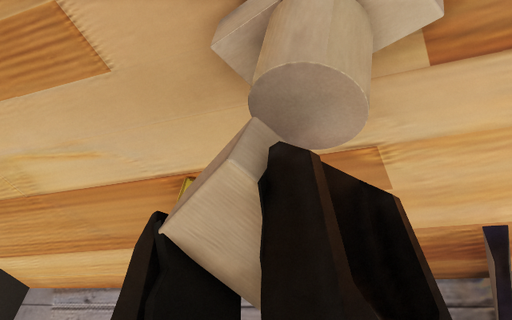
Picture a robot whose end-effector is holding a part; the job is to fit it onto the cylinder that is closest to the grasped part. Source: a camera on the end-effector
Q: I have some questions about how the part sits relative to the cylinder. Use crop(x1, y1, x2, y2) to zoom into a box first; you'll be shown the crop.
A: crop(120, 10, 430, 320)
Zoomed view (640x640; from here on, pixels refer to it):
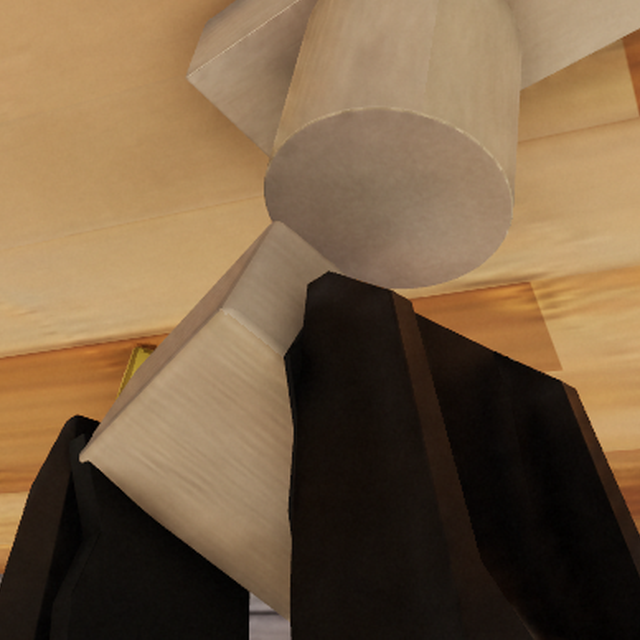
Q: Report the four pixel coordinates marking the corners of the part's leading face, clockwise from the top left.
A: (279, 212), (525, 417), (345, 533), (135, 369)
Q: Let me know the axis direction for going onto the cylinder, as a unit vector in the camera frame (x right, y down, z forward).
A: [0.18, -0.76, 0.62]
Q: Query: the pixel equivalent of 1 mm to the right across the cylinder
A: 8.6
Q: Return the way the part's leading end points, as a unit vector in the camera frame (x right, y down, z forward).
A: [0.35, -0.58, 0.73]
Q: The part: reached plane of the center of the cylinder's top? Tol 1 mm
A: no
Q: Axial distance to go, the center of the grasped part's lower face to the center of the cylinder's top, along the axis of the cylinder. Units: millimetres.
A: 26 mm
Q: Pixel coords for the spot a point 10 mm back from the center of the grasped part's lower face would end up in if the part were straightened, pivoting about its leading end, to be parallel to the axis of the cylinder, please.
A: (299, 474)
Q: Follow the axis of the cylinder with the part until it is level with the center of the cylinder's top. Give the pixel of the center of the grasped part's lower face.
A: (350, 215)
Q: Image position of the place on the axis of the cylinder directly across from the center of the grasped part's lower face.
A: (355, 385)
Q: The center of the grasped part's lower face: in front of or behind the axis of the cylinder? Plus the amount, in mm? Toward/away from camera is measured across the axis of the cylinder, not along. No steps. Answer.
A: 2 mm behind
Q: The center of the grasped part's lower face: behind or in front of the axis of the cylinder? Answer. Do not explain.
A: behind
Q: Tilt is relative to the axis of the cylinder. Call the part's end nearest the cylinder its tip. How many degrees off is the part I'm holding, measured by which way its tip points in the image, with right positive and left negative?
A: 11°
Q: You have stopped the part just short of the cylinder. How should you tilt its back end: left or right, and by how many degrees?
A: Right, 11°
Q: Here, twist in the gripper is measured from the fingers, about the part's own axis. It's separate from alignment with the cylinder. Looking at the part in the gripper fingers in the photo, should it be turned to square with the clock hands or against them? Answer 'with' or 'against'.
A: with
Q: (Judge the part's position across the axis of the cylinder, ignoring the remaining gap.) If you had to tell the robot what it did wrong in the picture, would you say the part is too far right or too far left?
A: I'd say it's too far left.
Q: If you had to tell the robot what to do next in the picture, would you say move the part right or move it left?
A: I'd say move it right.
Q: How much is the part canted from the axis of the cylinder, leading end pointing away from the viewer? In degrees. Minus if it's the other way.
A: 11
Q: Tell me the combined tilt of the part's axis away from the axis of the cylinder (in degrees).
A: 15
